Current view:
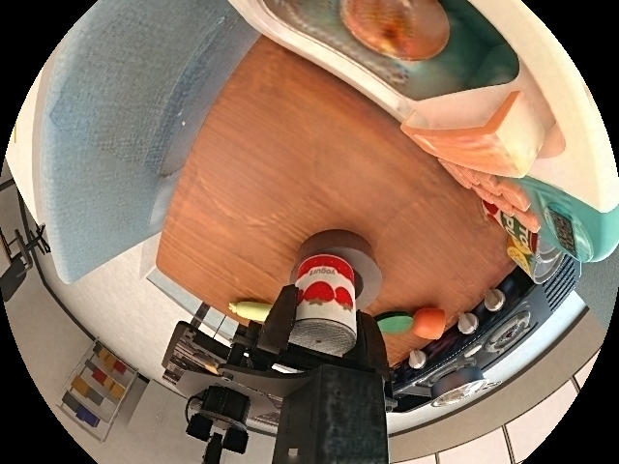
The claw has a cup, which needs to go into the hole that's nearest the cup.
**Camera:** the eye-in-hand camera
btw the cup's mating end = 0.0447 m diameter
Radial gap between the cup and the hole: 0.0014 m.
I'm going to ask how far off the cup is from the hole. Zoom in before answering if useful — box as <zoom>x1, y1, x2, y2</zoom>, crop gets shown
<zoom>190, 180, 400, 390</zoom>
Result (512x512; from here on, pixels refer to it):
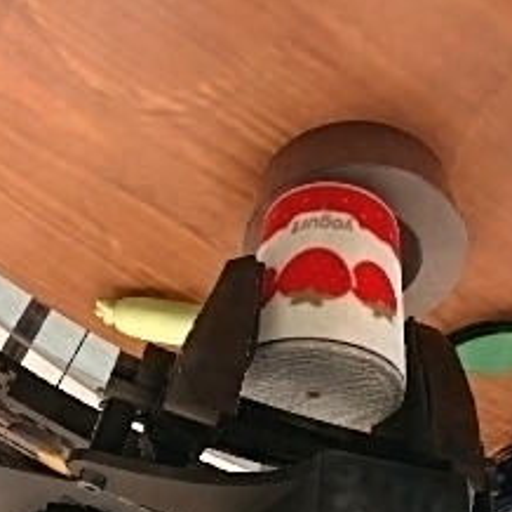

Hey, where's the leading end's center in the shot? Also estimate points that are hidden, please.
(330, 234)

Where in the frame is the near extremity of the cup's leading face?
(329, 180)

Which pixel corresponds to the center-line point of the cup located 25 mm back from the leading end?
(325, 291)

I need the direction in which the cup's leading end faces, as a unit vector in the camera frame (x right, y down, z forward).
[0.12, -0.52, 0.85]

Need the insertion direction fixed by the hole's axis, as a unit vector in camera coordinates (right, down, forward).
[0.08, -0.45, 0.89]

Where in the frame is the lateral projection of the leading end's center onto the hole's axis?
(355, 270)

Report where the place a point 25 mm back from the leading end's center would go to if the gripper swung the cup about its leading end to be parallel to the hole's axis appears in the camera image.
(328, 286)

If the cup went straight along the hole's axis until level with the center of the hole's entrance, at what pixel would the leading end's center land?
(330, 225)

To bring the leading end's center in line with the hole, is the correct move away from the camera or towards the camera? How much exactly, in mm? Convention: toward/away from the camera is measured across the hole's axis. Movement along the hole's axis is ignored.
16 mm away

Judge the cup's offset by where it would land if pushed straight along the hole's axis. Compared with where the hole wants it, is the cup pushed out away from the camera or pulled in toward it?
Pulled in

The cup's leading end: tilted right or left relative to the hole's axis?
right

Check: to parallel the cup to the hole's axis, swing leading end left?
yes

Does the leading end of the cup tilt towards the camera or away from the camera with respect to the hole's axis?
towards

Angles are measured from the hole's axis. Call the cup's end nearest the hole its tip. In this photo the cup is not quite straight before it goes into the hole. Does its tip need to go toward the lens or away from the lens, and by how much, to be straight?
Away from the lens, 4.5°
